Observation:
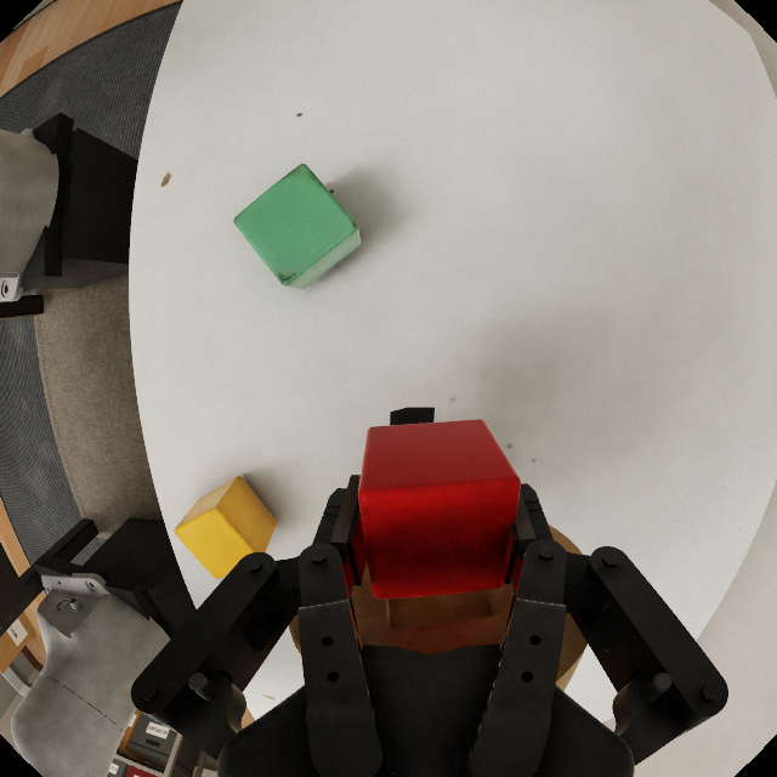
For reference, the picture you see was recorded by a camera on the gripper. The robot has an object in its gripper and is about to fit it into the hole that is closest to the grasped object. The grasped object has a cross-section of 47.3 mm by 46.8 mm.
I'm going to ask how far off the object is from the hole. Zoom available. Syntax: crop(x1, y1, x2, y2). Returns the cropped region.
crop(300, 410, 610, 720)
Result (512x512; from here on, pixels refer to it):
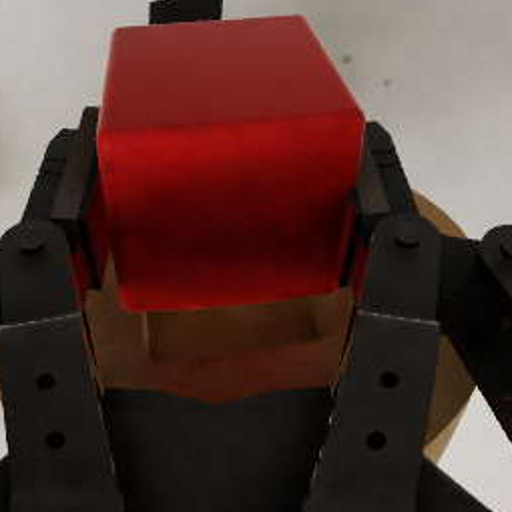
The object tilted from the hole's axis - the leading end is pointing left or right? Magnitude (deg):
1° left
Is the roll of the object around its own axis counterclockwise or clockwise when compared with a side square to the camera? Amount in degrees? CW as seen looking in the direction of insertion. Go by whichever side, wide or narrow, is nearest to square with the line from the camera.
6° counterclockwise
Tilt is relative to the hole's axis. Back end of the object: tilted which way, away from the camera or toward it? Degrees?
Toward the camera, 4°
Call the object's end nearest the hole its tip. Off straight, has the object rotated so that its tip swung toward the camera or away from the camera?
Away from the camera
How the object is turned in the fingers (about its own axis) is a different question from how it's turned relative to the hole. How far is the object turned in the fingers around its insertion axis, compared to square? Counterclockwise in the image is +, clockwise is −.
5°
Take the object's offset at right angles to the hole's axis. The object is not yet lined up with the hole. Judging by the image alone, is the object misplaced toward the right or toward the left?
Toward the left
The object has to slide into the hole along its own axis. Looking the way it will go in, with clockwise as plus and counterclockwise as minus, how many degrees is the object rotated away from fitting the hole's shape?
+3°
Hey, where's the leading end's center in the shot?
(222, 236)
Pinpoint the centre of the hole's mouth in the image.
(237, 279)
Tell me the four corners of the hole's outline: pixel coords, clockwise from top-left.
(138, 231), (304, 211), (358, 330), (144, 362)
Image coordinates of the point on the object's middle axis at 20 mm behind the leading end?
(222, 172)
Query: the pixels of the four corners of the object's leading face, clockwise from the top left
(128, 183), (297, 170), (339, 296), (121, 316)
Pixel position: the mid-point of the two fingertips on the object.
(219, 148)
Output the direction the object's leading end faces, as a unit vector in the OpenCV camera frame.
[0.07, 0.95, 0.30]
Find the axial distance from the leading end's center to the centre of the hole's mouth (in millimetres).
15.2
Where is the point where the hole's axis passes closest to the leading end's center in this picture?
(237, 235)
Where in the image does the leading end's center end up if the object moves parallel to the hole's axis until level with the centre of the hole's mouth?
(222, 280)
